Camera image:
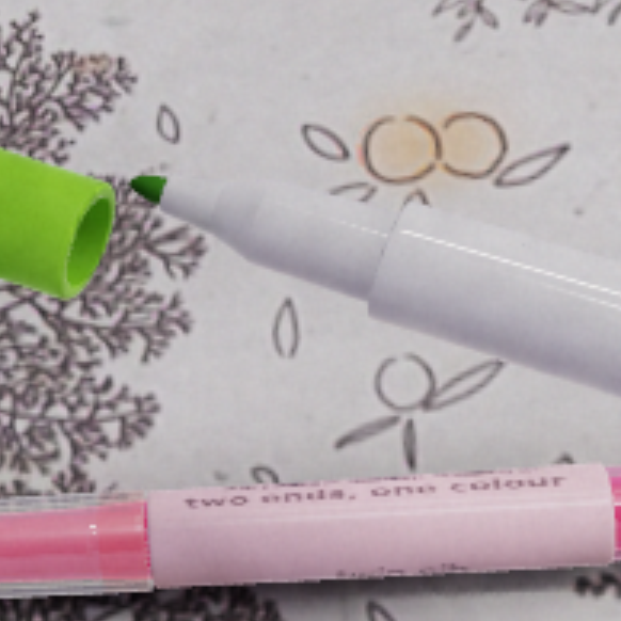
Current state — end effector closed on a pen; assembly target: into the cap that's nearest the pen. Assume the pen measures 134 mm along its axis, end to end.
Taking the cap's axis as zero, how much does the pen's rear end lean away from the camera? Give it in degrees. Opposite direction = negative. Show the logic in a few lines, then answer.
Leading end at (130, 181)
30 mm back along its center line: (466, 283)
If it were straight, that would be at (465, 286)
The difference has a component of 0.2 px away from the camera
At about 1.58 px/mm, that's 0.2 / 1.58 = 0.1 mm
Its rear end leans asin(0.1 / 30) = 0° that way
Answer: 0

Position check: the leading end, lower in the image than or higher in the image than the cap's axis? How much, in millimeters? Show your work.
Leading end at (130, 181), cap at (87, 242)
Gap along the axis ≈ 2.0 mm
Pushed straight in, it lands at (109, 174)
Its miss has a component of 71.0 px up in the image
Scale that way ≈ 11.3 px/mm
Offset = 71.0 / 11.3 = 6.3 mm
Answer: 6.3 mm higher

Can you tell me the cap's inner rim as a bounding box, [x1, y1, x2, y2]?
[66, 197, 108, 286]

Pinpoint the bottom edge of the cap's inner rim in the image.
(72, 286)

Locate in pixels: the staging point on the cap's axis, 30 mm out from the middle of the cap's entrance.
(414, 350)

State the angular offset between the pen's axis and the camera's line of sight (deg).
73
